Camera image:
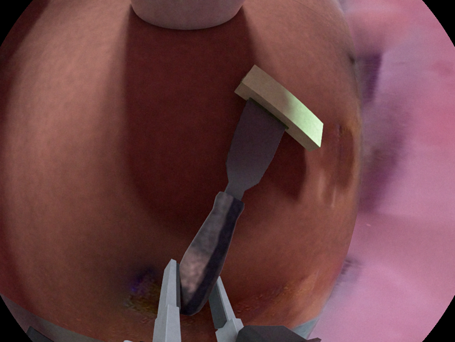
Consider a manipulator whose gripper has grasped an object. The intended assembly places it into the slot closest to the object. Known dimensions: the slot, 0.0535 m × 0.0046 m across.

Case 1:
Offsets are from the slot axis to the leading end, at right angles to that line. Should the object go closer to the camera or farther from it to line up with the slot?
Farther

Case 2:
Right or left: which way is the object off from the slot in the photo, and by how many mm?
Left, 2.0 mm

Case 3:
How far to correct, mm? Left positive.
-2.0 mm

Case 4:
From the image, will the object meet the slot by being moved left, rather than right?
No

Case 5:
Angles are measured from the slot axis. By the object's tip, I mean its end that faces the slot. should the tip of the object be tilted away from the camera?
yes

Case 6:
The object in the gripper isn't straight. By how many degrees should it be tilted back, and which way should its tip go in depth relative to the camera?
5°, tip away from the camera

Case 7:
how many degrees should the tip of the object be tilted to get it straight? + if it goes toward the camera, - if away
-5°
